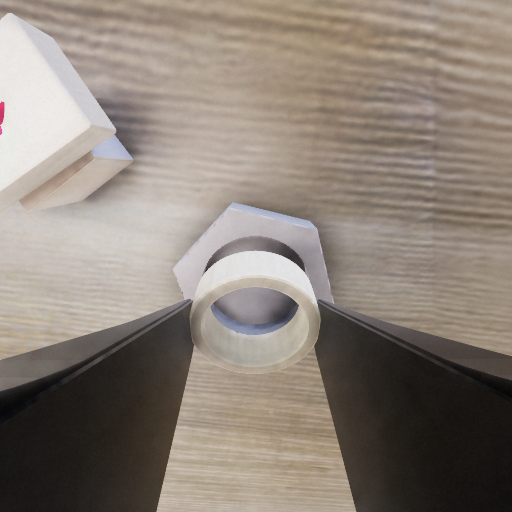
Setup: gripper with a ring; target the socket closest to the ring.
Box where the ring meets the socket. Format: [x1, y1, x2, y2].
[130, 160, 360, 390]
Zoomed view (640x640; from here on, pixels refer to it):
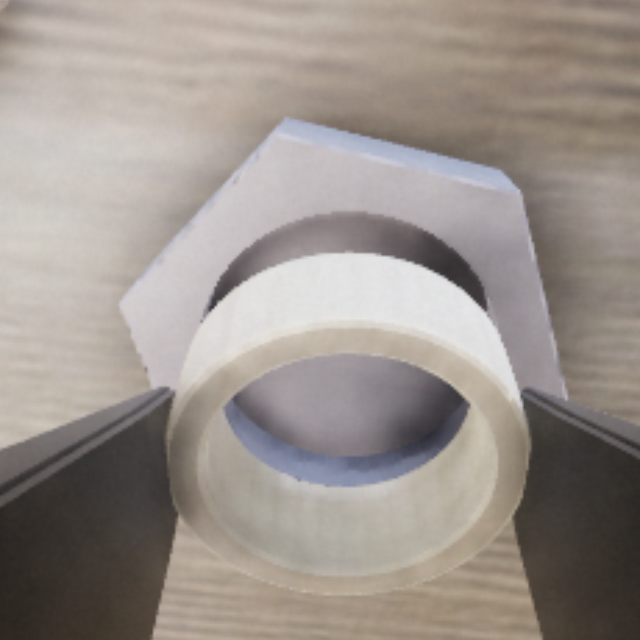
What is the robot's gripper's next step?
Swing the ring's tail end 11° closer to the camera, pivoting on its leading end. Move the ring 2.3 mm farther from the camera. Then push it straight in.
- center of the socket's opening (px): (348, 357)
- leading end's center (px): (346, 393)
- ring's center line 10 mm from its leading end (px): (347, 446)
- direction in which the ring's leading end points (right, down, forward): [-0.01, -0.49, 0.87]
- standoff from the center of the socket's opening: 16.4 mm
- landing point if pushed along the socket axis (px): (346, 343)
